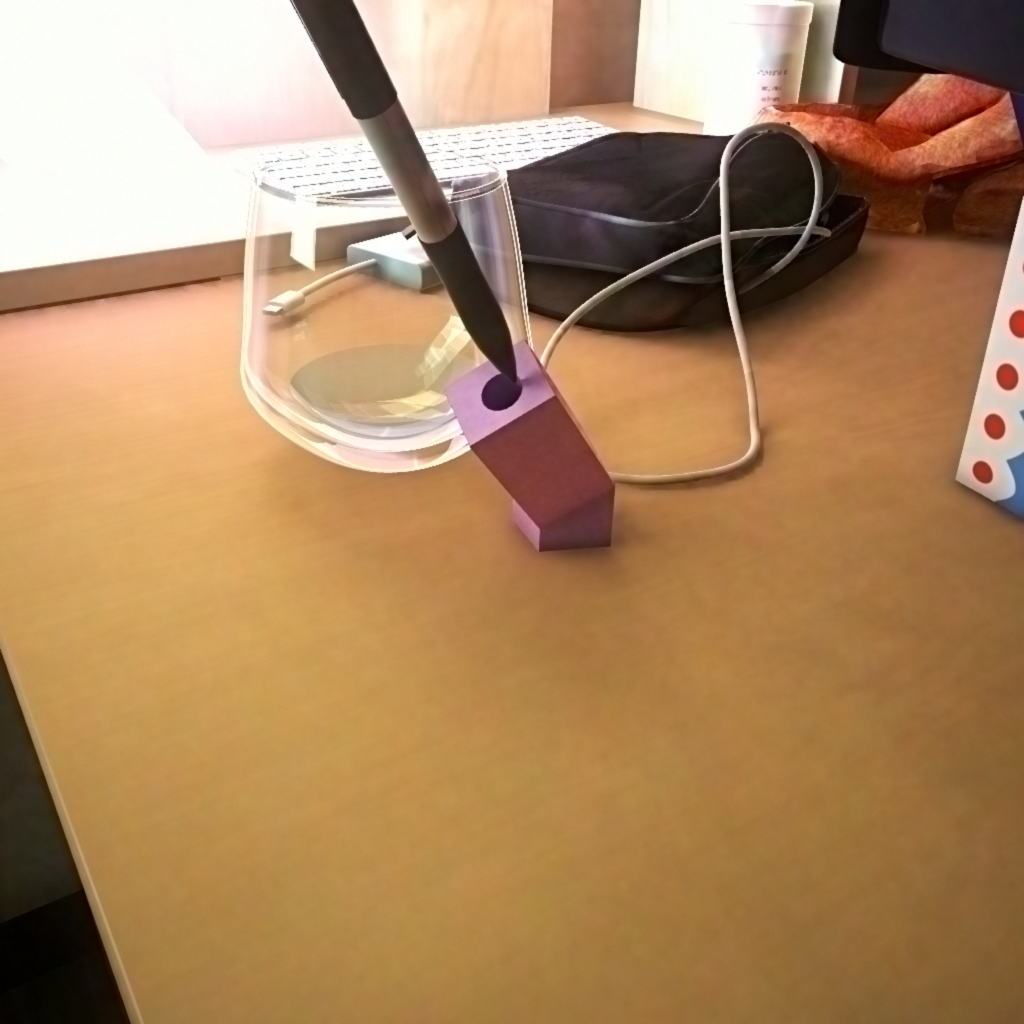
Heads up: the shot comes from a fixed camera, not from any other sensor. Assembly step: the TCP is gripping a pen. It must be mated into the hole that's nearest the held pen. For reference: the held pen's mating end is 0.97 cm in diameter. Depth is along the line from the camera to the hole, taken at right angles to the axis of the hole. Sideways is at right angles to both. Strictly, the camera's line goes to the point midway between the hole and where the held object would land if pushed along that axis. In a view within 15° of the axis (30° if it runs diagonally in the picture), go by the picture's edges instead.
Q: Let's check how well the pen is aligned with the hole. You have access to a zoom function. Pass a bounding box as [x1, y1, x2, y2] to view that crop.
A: [450, 280, 590, 420]
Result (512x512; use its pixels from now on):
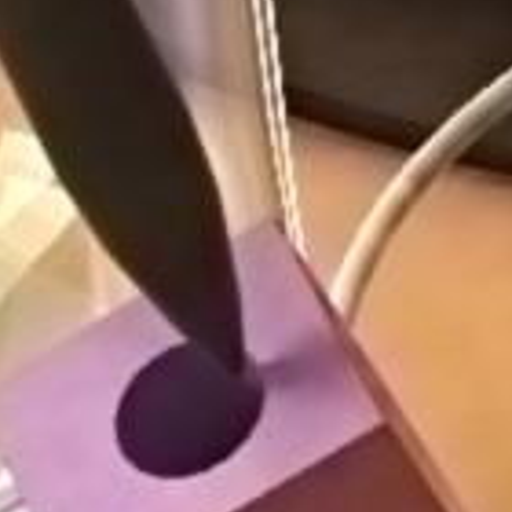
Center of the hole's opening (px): (189, 408)
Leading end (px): (236, 368)
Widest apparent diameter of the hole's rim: 165 px
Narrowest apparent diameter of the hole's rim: 125 px
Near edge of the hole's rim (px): (226, 460)
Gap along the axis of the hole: 0.2 cm
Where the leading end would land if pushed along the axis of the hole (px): (245, 380)
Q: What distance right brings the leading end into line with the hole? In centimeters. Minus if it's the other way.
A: -0.4
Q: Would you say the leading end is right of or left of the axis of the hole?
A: Right
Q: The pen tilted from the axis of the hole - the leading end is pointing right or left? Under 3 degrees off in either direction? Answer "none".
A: Left
